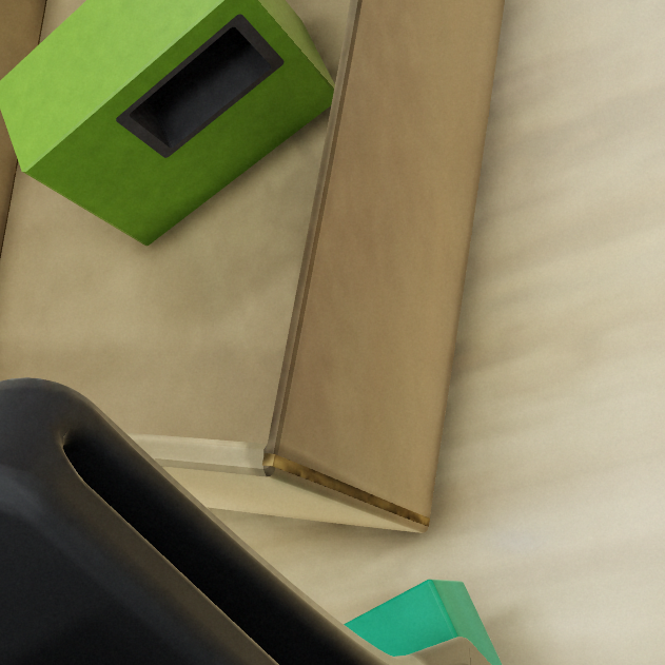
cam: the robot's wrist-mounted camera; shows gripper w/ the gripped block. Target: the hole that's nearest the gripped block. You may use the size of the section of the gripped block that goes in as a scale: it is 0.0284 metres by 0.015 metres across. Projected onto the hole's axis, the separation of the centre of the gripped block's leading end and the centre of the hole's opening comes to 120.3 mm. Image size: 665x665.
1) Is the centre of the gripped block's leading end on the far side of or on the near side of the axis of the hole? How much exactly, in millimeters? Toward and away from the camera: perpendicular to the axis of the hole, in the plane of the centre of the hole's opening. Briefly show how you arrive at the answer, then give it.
Leading end at [380, 613], hole at [200, 91]
Gap along the axis ≈ 120.3 mm
Pushed straight in, it lands at [169, 116]
Its miss has a component of 9.7 px to the far side
Scale that way ≈ 3.36 px/mm
Offset = 9.7 / 3.36 = 2.9 mm
Final answer: far side, 2.9 mm
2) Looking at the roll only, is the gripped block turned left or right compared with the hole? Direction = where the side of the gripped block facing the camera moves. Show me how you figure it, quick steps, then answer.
Across its leading end, its midline runs from [318, 646] to [447, 578]
Matched to the hole, that would run from [315, 646] to [449, 578]
So it's rolled about 4° left
Final answer: left
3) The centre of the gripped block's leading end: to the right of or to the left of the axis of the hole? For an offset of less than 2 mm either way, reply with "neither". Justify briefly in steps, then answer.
Leading end at [380, 613], hole at [200, 91]
Gap along the axis ≈ 120.3 mm
Pushed straight in, it lands at [169, 116]
Its miss has a component of 38.6 px left
Scale that way ≈ 4.58 px/mm
Offset = 38.6 / 4.58 = 8.4 mm
Final answer: left
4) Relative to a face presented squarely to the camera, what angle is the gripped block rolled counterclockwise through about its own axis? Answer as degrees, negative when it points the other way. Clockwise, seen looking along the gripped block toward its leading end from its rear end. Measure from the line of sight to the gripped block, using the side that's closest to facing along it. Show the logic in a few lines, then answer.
Across its leading end, its midline runs from [318, 646] to [447, 578]
Square to the camera, that would run from [307, 644] to [453, 582]
So it's rolled about 24° counterclockwise
Final answer: 24
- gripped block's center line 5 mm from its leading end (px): [391, 639]
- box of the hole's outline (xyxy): [127, 25, 272, 148]
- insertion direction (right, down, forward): [-0.35, -0.87, 0.34]
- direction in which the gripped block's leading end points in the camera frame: [-0.36, -0.87, 0.33]
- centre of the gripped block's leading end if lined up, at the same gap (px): [423, 591]
